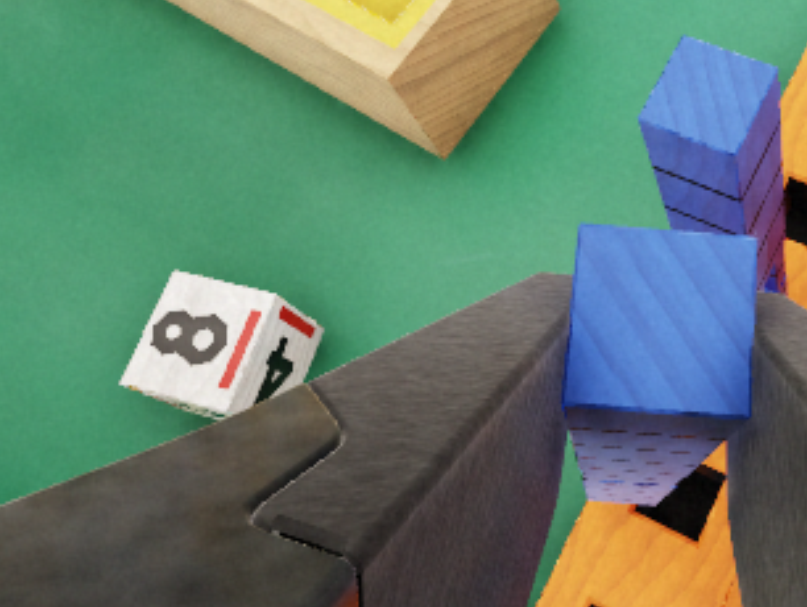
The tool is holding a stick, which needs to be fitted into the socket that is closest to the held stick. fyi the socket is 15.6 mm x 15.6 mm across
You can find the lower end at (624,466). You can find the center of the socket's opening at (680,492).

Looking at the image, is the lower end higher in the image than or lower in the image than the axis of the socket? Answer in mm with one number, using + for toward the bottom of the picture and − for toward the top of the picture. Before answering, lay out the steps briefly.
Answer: Lower end at (624,466), socket at (680,492)
Gap along the axis ≈ 21.8 mm
Pushed straight in, it lands at (639,483)
Its miss has a component of 9.3 px toward the top of the picture
Scale that way ≈ 4.74 px/mm
Offset = 9.3 / 4.74 = 2.0 mm
Answer: -2.0
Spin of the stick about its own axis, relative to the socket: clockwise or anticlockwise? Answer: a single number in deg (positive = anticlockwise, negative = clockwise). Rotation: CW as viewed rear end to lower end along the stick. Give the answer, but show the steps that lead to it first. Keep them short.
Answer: Across its lower end, its midline runs from (590,464) to (659,469)
Matched to the socket, that would run from (593,451) to (656,482)
So it's rolled about 22° anticlockwise
Answer: 22
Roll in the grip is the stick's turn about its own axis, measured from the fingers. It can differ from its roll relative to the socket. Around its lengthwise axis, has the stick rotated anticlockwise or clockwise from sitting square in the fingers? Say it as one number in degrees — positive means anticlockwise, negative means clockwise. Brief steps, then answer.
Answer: Across its lower end, its midline runs from (590,464) to (659,469)
Square in the fingers, that would run from (590,463) to (659,469)
So it's rolled about 1° anticlockwise
Answer: 1
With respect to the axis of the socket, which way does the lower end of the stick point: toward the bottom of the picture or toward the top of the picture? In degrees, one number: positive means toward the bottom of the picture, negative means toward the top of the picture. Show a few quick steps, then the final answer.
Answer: Lower end at (624,466)
50 mm back along its center line: (631,441)
If it were straight, that would be at (576,413)
The difference has a component of 28.0 px toward the bottom of the picture
At about 6.44 px/mm, that's 28.0 / 6.44 = 4.3 mm
Its rear end leans asin(4.3 / 50) = 5° that way, so its lower end points toward the top of the picture
Answer: -5
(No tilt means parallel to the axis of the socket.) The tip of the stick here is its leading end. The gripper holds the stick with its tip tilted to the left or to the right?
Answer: The tip is tilted to the left.
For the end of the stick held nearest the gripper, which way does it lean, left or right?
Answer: right
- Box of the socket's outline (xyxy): [630, 441, 729, 545]
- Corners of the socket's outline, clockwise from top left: (662,441), (729,473), (698,545), (630,511)
